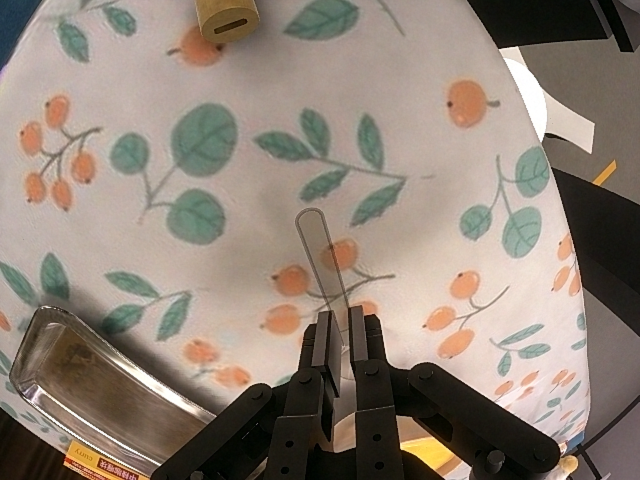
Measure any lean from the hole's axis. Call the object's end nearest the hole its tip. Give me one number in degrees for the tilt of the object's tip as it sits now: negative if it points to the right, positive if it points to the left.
+2°
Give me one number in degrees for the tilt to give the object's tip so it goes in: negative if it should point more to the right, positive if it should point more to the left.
-2°
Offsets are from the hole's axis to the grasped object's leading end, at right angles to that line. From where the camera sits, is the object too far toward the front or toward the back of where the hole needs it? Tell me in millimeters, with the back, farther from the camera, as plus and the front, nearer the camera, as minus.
+7.0 mm
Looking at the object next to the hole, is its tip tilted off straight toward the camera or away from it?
Its tip is tilted off toward the camera.
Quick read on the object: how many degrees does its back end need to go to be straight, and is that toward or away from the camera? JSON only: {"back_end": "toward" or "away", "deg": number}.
{"back_end": "toward", "deg": 33}
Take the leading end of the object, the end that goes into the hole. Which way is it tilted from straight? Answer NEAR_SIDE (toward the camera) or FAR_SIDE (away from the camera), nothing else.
NEAR_SIDE
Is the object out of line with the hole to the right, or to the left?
right
